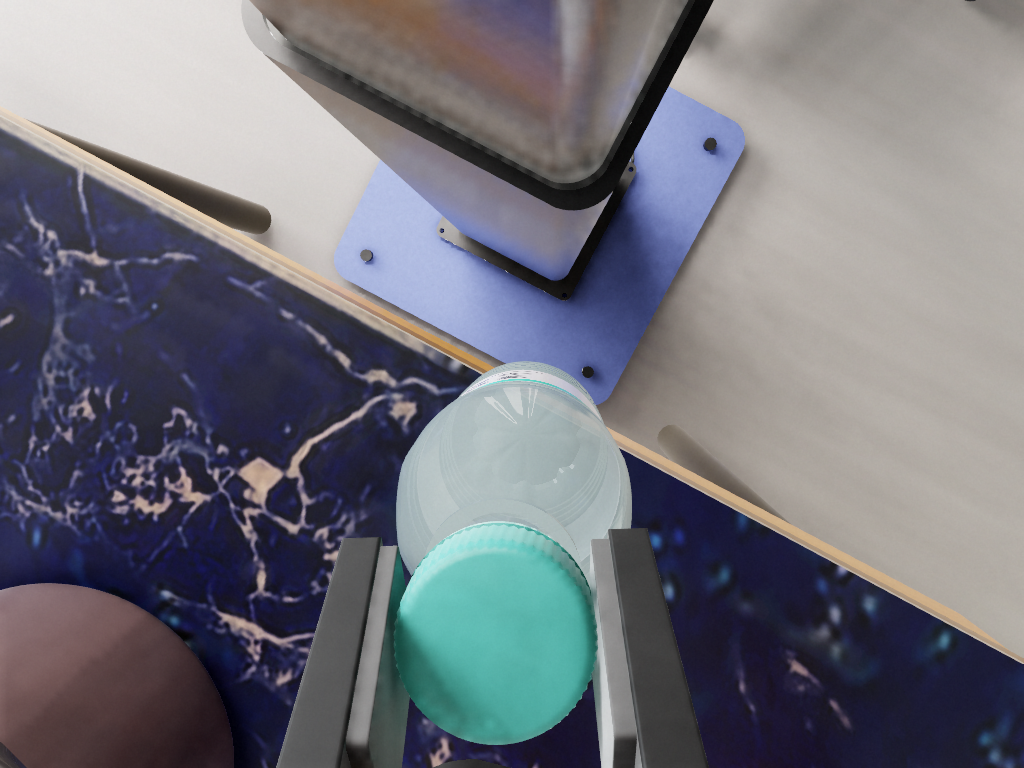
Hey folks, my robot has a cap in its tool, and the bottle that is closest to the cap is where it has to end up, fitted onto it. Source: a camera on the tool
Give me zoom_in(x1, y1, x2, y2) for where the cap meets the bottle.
zoom_in(290, 408, 650, 768)
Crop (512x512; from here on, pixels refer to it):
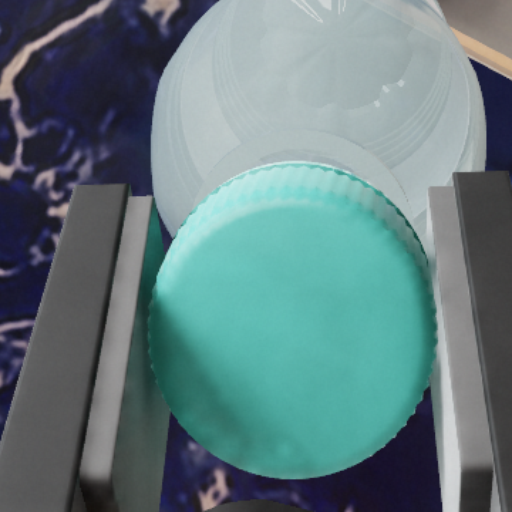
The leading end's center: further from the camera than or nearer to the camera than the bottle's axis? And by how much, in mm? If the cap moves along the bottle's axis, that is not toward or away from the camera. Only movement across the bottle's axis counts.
Further, 0.5 mm
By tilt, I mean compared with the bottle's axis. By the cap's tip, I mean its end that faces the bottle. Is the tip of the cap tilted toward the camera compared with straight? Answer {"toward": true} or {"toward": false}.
{"toward": false}
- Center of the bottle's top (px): (300, 243)
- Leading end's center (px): (297, 295)
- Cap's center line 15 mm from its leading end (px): (292, 332)
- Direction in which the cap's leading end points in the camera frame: [0.02, 0.02, 1.00]
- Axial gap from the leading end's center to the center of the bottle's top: 17.2 mm
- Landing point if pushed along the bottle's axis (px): (304, 248)
